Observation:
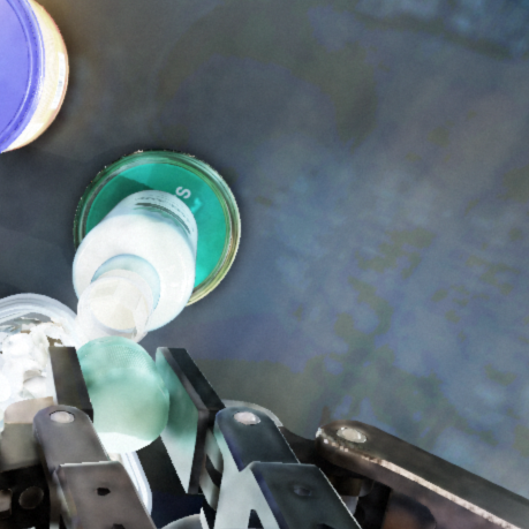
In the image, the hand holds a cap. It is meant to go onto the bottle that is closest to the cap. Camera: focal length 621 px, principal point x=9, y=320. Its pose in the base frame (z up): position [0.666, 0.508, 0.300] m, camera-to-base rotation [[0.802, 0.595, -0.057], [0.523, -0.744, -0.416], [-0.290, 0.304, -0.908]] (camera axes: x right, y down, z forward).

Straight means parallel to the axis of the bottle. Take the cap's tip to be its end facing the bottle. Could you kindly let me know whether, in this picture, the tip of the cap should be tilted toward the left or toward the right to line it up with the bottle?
The tip should be tilted toward the right.
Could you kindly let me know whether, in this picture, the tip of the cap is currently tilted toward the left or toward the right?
The tip is tilted toward the left.
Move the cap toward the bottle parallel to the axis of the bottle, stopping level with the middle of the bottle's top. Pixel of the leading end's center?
x=115, y=357
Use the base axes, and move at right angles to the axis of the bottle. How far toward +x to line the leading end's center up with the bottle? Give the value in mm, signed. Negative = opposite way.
-7.7
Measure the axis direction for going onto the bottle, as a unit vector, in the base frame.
[0.00, 0.00, -1.00]
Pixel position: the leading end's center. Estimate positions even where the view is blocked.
x=108, y=375
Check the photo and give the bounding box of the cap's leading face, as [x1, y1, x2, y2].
[65, 335, 152, 414]
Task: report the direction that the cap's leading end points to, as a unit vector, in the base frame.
[-0.28, -0.12, -0.95]
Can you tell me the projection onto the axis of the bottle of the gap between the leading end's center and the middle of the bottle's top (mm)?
14.8 mm
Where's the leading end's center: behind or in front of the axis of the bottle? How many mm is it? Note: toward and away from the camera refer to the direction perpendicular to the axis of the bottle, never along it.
Behind, 8.0 mm
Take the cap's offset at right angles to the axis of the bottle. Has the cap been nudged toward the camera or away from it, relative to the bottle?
Away from it
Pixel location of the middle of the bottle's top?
x=107, y=327
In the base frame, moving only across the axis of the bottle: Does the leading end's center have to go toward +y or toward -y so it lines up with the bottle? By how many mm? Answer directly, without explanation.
+y, 6.2 mm
